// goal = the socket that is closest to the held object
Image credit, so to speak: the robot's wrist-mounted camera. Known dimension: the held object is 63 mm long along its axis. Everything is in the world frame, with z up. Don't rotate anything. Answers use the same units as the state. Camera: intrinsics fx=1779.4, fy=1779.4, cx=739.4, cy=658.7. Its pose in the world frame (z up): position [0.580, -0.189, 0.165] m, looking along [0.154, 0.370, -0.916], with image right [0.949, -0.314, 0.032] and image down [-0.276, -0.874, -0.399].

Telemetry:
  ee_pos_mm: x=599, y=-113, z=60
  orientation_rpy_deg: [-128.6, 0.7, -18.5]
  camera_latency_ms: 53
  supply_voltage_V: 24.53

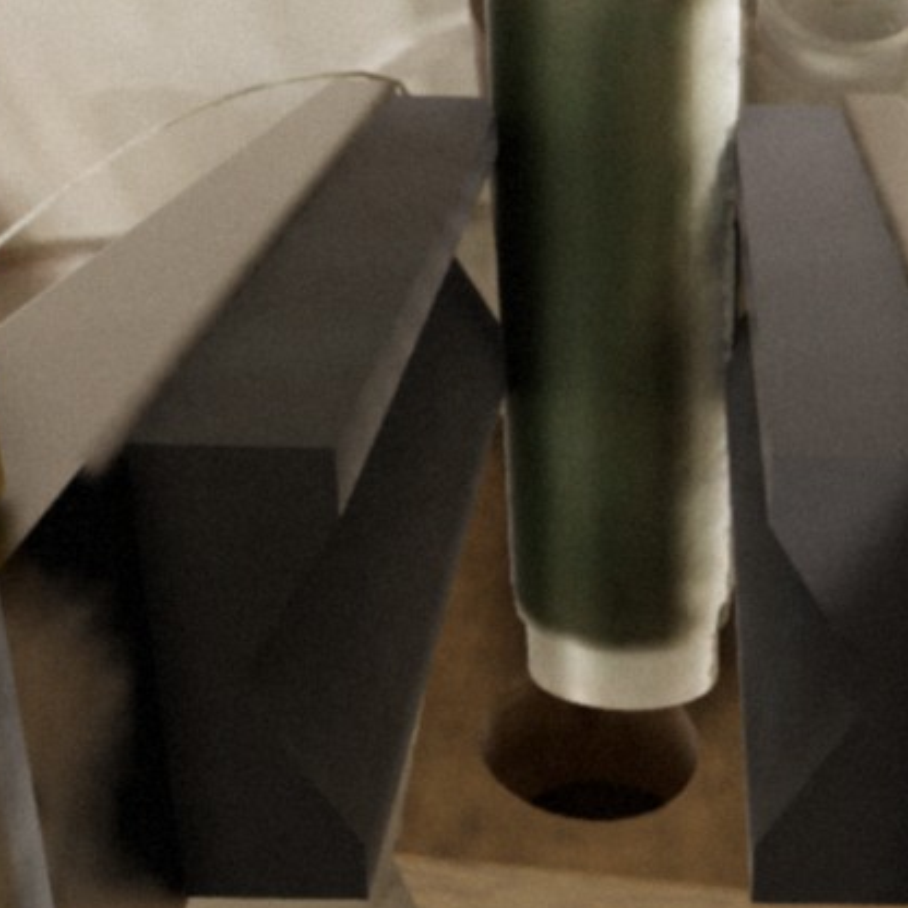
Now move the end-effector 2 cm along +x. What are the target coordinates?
x=619, y=-113, z=60
